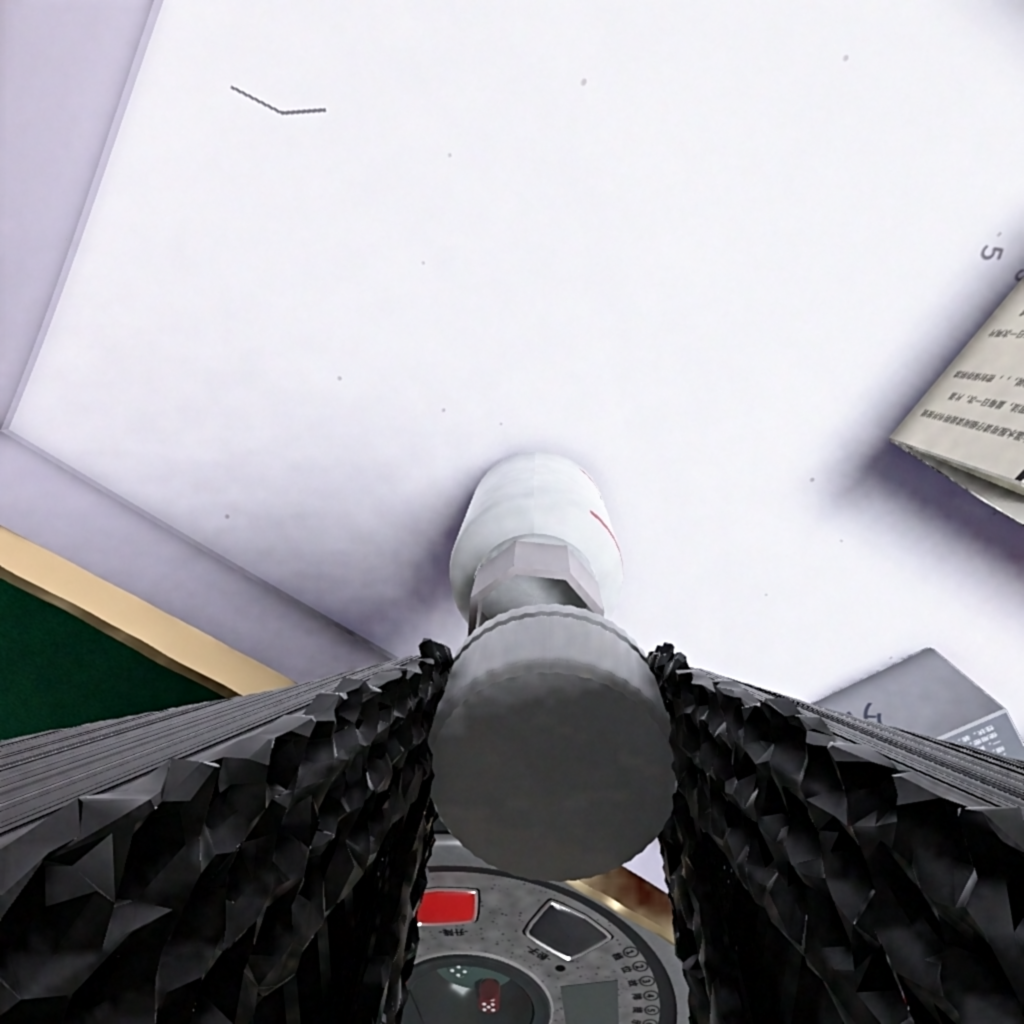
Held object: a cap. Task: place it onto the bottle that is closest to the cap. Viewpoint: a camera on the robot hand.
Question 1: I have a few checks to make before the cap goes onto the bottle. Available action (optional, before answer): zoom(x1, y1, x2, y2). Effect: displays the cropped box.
zoom(310, 520, 740, 950)
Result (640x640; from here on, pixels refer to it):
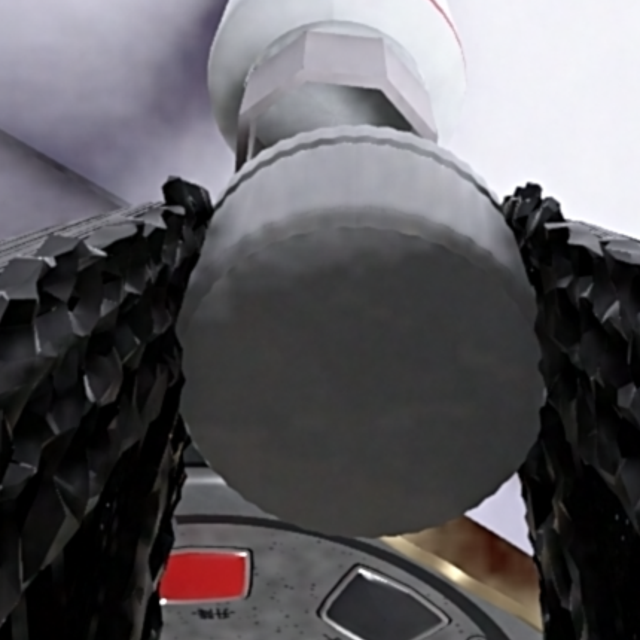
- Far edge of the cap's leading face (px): (356, 407)
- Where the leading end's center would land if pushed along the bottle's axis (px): (355, 161)

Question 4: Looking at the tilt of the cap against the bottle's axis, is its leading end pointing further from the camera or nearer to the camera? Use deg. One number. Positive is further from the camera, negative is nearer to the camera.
5.5

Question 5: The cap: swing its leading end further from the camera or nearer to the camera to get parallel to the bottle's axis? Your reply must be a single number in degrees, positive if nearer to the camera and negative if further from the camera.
5.5
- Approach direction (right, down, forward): [0.05, -0.33, 0.94]
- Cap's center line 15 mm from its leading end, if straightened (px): (360, 403)
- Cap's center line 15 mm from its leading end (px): (358, 388)
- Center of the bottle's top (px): (334, 162)

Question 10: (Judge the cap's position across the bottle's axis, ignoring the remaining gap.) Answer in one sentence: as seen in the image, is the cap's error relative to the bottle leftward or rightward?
Its error is rightward.
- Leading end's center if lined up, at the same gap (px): (331, 271)
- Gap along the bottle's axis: 18.9 mm
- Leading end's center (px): (357, 271)
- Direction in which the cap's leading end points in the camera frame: [0.07, -0.24, 0.97]
